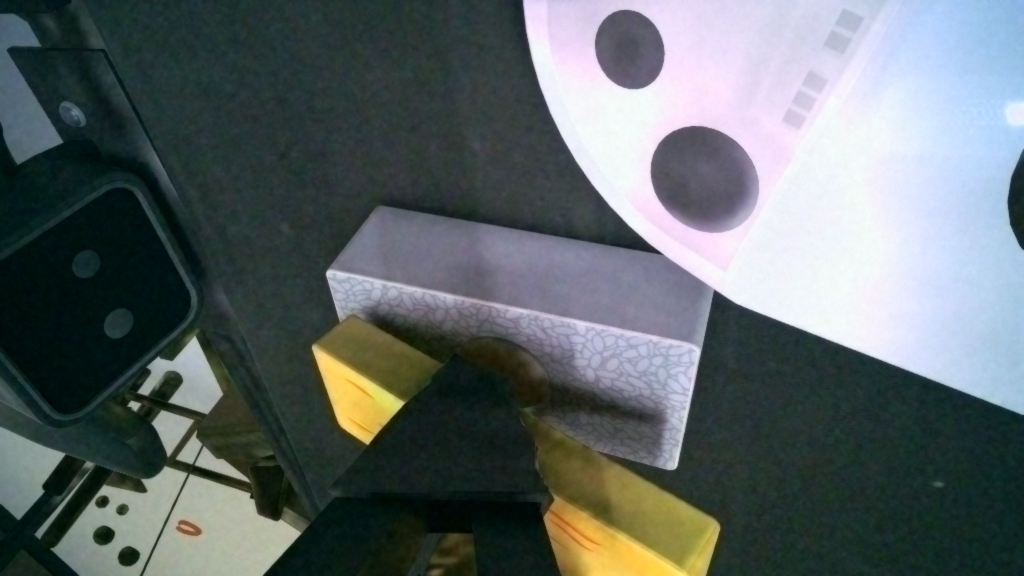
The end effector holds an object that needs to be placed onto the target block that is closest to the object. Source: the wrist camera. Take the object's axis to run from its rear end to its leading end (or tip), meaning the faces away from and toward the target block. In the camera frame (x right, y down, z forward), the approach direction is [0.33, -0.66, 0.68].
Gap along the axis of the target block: 11.9 mm
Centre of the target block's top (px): (501, 376)
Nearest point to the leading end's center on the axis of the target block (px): (478, 426)

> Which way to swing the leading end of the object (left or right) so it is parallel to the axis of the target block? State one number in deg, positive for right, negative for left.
-16

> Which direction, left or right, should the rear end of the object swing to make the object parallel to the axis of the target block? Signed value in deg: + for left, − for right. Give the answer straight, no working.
-16
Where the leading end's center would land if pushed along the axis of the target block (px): (535, 391)
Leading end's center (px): (514, 442)

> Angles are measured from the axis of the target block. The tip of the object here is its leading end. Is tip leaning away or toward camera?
toward
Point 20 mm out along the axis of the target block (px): (461, 463)

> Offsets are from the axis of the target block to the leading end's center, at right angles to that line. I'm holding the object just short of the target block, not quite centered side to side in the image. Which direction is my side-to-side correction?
Leftward.

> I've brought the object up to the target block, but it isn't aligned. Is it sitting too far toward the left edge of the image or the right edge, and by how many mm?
The right edge, 7.0 mm
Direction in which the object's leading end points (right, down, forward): [0.59, -0.57, 0.57]
